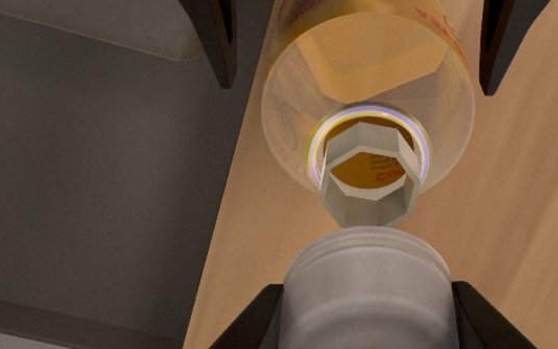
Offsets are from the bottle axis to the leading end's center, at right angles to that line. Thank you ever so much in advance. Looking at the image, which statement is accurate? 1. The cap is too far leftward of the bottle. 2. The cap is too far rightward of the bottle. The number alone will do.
1
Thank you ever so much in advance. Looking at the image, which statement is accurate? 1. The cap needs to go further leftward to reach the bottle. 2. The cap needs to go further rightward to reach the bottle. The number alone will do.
2
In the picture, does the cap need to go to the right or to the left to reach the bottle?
It needs to go to the right.
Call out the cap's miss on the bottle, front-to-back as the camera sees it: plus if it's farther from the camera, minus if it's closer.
-2 mm
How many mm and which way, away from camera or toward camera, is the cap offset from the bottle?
2 mm toward the camera.
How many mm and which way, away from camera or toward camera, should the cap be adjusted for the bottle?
2 mm away from the camera.
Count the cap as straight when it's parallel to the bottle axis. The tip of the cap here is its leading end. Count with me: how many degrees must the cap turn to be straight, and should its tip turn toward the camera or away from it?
5 degrees, away from the camera.
